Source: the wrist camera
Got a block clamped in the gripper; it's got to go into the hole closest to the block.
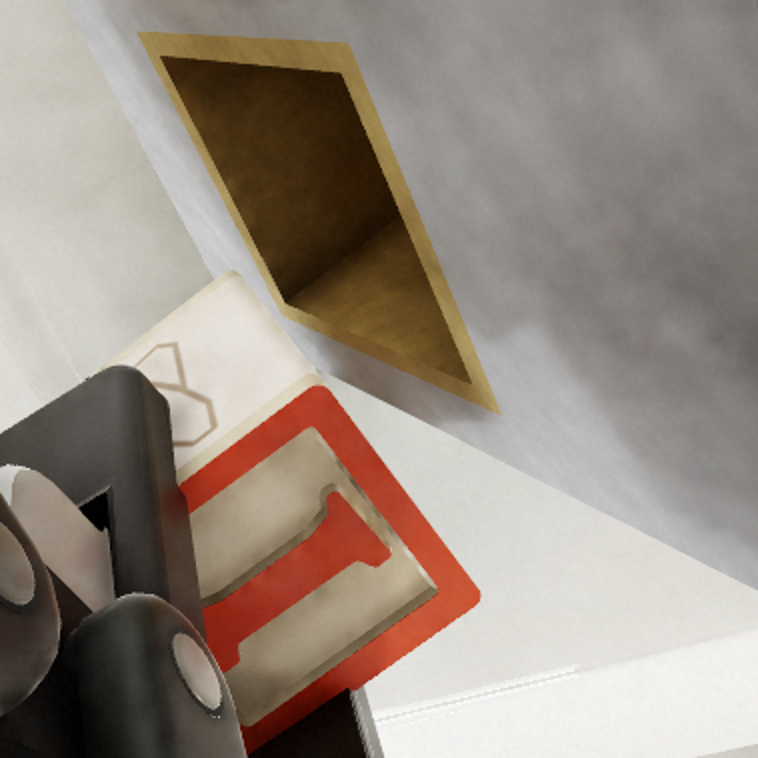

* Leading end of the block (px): (352, 421)
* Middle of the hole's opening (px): (307, 211)
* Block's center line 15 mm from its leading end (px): (230, 511)
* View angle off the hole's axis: 68 degrees
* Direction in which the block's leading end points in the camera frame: [0.79, -0.60, -0.11]
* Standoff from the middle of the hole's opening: 7.0 mm
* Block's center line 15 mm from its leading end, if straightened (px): (235, 514)
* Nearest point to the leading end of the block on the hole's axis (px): (250, 253)
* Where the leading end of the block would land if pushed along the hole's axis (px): (404, 379)
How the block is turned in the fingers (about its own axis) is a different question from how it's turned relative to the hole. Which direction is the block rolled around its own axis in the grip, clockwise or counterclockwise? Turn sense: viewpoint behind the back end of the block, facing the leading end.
Counterclockwise
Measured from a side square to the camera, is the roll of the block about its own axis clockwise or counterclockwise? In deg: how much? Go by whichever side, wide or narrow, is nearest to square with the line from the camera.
Clockwise, 32 degrees
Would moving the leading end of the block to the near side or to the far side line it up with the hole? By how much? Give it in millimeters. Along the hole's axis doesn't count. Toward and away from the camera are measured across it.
Near side, 7.0 mm
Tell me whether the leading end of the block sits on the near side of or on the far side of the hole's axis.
Far side
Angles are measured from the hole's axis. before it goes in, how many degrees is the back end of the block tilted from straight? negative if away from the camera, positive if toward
-17°
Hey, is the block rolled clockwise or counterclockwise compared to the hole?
Counterclockwise
